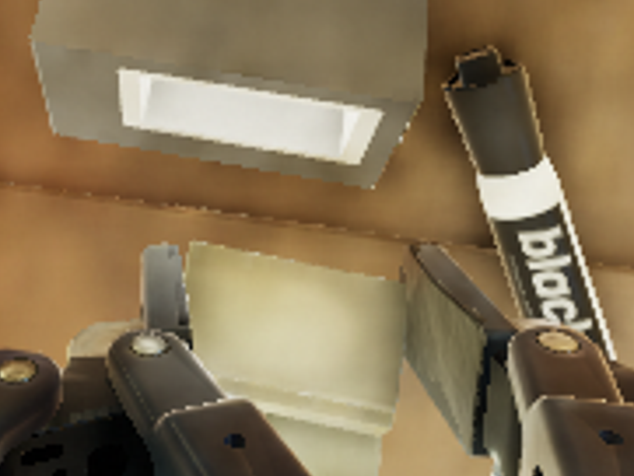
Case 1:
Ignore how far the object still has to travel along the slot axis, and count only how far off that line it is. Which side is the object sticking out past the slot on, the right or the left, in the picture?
right
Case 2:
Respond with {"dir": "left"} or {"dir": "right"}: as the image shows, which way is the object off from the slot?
{"dir": "right"}
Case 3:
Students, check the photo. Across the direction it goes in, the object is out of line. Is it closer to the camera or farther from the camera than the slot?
Farther
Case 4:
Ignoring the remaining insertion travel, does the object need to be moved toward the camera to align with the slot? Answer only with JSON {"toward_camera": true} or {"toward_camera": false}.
{"toward_camera": true}
